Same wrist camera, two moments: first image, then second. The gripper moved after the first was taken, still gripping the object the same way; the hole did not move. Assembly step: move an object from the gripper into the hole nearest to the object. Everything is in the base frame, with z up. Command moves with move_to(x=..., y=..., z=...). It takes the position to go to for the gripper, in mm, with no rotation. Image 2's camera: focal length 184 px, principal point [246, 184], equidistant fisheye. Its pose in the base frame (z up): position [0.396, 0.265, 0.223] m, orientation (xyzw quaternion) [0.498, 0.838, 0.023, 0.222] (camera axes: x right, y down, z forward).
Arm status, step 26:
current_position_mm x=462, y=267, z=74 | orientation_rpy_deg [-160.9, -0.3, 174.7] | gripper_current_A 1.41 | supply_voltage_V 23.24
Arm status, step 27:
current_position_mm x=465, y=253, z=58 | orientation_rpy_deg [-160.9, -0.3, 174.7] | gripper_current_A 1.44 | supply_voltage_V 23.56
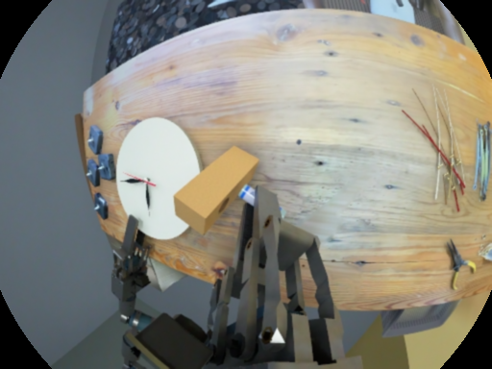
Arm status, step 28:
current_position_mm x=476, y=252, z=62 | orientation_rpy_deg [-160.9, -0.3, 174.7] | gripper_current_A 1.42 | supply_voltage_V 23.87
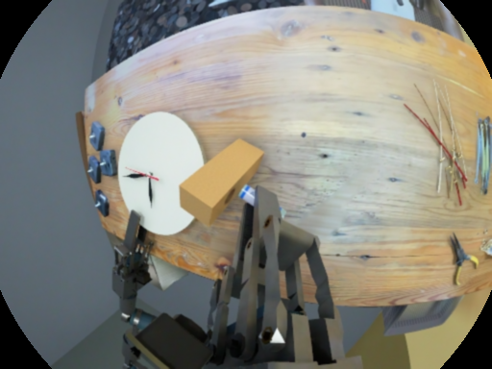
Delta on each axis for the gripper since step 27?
x=11, y=-1, z=4

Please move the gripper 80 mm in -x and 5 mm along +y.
move_to(x=396, y=257, z=62)
